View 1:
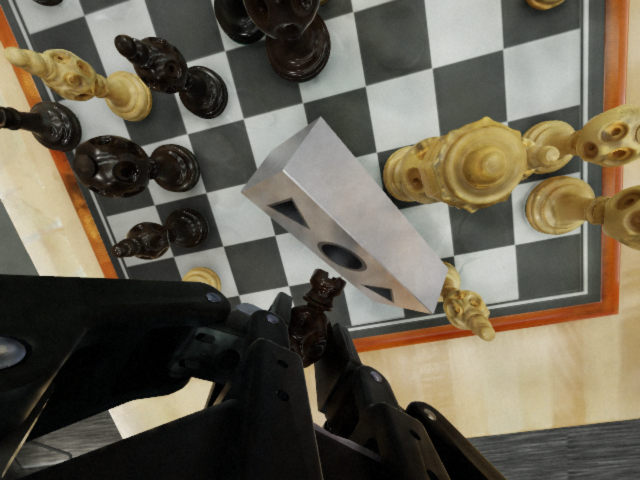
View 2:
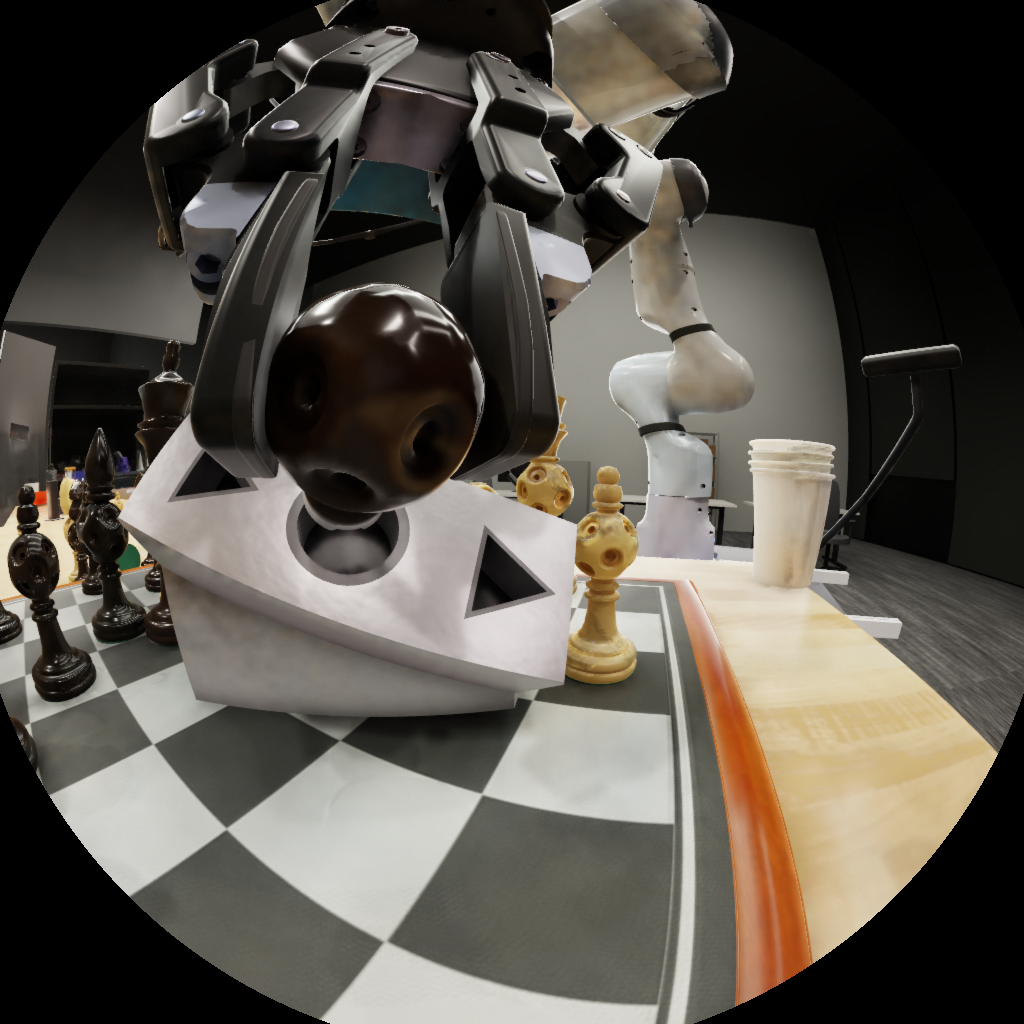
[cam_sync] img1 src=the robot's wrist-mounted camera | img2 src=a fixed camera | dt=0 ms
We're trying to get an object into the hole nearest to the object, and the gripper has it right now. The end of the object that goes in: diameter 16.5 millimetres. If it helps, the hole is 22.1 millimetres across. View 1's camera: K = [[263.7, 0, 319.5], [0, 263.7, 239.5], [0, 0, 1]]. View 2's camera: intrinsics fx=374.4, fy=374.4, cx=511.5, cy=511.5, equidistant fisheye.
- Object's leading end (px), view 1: [331, 274]
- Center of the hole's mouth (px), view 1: [341, 257]
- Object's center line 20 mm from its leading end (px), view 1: [313, 314]
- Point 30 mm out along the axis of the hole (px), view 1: [313, 312]
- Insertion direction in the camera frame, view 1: [0.46, -0.81, 0.36]
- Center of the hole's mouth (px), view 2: [348, 525]
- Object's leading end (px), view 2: [344, 491]
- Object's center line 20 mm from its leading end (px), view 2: [361, 439]
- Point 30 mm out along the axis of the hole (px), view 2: [354, 430]
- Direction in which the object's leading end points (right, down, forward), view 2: [-0.50, 0.32, 0.80]
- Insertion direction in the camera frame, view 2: [-0.39, 0.48, 0.79]
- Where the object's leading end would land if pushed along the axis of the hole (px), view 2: [344, 518]
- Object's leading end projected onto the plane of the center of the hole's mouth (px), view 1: [341, 255]
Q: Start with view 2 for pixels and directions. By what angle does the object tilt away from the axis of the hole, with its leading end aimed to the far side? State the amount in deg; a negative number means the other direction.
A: 10
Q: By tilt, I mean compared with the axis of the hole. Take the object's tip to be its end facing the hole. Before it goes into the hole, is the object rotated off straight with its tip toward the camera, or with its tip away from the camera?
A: It's rotated with its tip away from the camera.
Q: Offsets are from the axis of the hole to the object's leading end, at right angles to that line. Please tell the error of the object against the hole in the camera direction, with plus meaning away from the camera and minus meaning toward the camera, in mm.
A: +1.5 mm
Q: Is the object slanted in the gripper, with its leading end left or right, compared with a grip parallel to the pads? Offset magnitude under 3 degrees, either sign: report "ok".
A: Left
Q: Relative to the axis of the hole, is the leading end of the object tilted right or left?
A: Left
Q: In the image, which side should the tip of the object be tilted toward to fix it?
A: Right
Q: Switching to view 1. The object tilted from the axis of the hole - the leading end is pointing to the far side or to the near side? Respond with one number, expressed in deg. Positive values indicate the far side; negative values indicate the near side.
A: -11
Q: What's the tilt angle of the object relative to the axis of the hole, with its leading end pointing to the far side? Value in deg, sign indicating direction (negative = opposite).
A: -11
